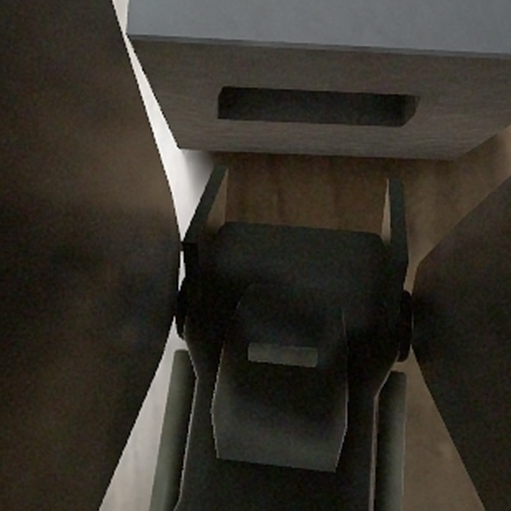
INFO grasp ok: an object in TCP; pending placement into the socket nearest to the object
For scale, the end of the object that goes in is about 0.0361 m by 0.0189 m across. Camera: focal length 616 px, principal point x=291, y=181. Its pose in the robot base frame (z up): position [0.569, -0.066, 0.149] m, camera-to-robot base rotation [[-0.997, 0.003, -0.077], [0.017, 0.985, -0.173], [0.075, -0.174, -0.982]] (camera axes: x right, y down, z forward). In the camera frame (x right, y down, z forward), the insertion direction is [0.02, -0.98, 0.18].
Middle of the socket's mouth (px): x=316, y=108
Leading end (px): x=306, y=170
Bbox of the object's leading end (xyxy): [213, 162, 402, 178]
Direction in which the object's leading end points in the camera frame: [0.10, -0.94, 0.33]
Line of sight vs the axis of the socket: 73.0°
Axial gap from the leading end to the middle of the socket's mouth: 14 mm
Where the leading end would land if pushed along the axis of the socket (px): x=308, y=88
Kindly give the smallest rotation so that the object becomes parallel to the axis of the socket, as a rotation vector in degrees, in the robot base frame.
[-9, 0, 5]
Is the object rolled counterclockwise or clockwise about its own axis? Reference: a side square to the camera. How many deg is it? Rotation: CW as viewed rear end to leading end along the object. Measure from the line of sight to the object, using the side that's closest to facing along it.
Counterclockwise, 4.7°
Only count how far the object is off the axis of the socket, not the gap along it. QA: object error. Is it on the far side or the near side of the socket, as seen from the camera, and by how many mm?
Near side, 11 mm
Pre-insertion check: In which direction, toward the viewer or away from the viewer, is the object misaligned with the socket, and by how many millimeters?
Toward the viewer, 11 mm
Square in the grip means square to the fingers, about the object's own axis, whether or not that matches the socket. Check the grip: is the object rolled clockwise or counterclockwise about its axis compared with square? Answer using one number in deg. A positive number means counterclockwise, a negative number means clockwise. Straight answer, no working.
9.2
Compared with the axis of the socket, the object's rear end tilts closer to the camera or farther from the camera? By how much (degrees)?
Closer, 9.4°
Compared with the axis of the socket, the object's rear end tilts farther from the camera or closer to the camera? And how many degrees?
Closer, 9.4°
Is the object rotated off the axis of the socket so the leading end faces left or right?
Right
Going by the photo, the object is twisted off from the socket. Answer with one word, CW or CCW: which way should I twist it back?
CW
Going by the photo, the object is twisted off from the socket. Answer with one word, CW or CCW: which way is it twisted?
CCW
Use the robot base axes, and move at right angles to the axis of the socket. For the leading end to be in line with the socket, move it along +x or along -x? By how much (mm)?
-x, 3 mm
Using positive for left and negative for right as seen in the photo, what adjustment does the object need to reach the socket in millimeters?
-1 mm
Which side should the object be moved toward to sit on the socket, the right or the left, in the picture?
right
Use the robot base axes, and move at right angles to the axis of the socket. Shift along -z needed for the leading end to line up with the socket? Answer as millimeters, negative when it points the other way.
11
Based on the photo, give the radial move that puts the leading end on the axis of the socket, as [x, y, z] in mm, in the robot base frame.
[-2.6, 0.1, -11.2]
